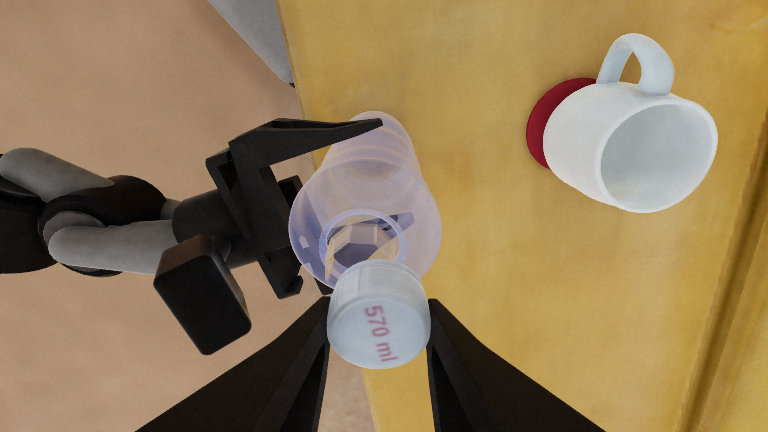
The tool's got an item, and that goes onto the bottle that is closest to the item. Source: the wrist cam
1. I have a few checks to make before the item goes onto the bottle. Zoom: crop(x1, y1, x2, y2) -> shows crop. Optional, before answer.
crop(260, 190, 460, 390)
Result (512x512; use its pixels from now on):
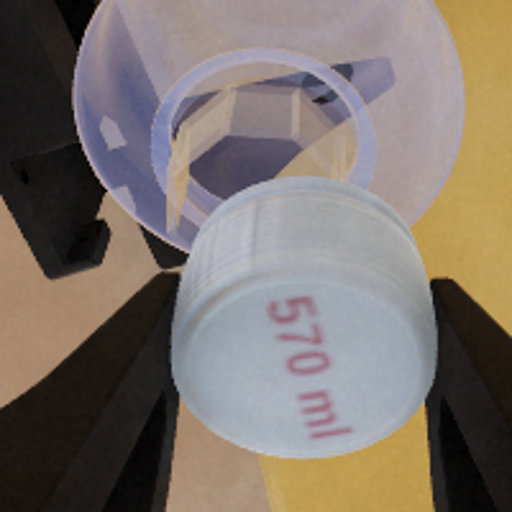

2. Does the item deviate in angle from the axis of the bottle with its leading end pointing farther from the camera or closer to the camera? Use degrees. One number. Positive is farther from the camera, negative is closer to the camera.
-4

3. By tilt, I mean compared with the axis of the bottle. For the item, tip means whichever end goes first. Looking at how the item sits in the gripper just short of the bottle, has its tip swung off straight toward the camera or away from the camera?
Its tip has swung 4° toward the camera.

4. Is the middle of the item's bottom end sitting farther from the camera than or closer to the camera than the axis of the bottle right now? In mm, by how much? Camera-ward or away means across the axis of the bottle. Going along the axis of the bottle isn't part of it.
Farther, 4.6 mm

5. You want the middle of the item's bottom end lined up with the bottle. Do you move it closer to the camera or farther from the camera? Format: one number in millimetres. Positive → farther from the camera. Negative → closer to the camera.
-4.6

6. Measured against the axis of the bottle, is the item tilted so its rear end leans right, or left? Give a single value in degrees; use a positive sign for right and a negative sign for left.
0

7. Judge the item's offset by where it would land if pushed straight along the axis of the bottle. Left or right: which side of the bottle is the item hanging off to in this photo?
right

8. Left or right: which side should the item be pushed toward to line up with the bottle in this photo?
left
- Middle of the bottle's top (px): (256, 208)
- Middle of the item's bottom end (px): (304, 270)
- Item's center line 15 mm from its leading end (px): (304, 349)
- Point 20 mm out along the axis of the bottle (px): (246, 295)
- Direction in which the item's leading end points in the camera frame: [-0.01, -0.45, 0.90]
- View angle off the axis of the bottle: 32°
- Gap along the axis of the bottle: 7.9 mm
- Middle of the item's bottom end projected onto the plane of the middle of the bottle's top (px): (305, 238)
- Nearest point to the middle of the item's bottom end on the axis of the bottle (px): (252, 239)
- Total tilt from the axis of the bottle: 4°
